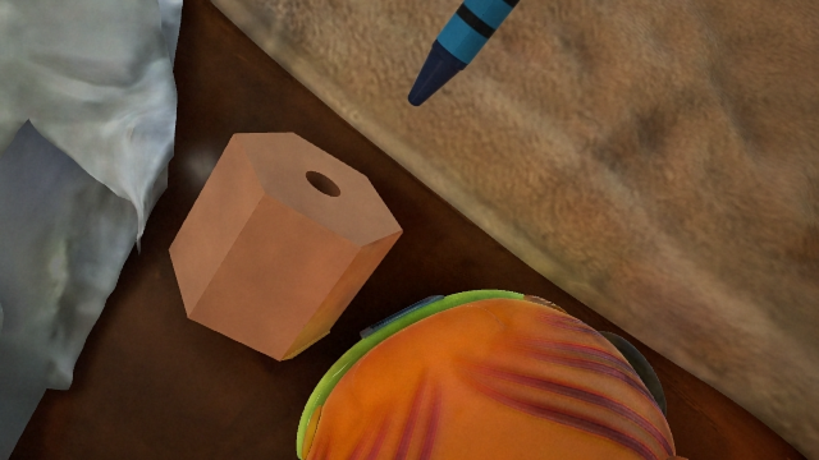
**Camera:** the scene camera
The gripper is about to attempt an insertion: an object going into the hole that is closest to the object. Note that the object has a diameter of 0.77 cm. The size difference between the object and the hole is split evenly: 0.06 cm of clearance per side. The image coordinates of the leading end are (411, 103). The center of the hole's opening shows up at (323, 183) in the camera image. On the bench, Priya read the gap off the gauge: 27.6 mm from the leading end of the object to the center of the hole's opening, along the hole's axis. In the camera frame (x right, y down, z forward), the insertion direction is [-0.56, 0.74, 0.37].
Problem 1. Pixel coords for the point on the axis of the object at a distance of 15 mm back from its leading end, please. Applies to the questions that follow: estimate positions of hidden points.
(461, 39)
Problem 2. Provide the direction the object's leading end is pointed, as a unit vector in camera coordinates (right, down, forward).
[-0.60, 0.68, 0.42]
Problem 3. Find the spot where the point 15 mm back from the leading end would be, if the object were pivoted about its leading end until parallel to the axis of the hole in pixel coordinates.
(458, 35)
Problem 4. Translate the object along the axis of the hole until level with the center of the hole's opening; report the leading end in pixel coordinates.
(336, 213)
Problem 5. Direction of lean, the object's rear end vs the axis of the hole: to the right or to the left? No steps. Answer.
Right
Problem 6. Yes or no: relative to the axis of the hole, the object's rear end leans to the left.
No
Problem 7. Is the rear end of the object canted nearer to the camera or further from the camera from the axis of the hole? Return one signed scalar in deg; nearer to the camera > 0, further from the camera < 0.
3.8
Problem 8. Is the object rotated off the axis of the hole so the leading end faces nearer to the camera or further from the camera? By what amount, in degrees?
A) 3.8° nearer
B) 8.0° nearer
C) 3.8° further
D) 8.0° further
C
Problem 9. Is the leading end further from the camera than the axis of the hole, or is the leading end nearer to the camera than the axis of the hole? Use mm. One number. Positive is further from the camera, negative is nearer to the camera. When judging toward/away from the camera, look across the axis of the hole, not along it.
-9.1
